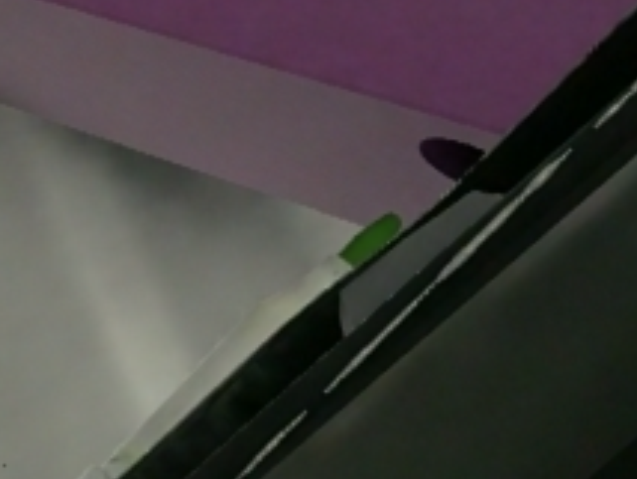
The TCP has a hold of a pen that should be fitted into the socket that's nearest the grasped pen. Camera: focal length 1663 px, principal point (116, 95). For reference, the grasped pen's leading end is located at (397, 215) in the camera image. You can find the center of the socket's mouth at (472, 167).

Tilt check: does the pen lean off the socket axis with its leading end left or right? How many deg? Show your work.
Leading end at (397, 215)
10 mm back along its center line: (327, 292)
If it were straight, that would be at (354, 310)
The difference has a component of 31.7 px left
At about 11.09 px/mm, that's 31.7 / 11.09 = 2.9 mm
Its back end leans asin(2.9 / 10) = 17° that way, so its leading end points right
=> Right, 17°

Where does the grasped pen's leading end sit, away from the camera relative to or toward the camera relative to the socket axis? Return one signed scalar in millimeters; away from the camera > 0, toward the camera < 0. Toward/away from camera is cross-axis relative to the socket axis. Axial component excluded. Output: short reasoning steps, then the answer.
Leading end at (397, 215), socket at (472, 167)
Gap along the axis ≈ 5.8 mm
Pushed straight in, it lands at (422, 162)
Its miss has a component of 15.7 px away from the camera
Scale that way ≈ 3.73 px/mm
Offset = 15.7 / 3.73 = 4.2 mm
=> 4.2

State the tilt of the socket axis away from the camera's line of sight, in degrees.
70°

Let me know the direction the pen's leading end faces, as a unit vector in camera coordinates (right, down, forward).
[0.69, -0.69, 0.24]

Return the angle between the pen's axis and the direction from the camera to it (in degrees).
72°

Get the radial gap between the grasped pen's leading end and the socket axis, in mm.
6.0 mm
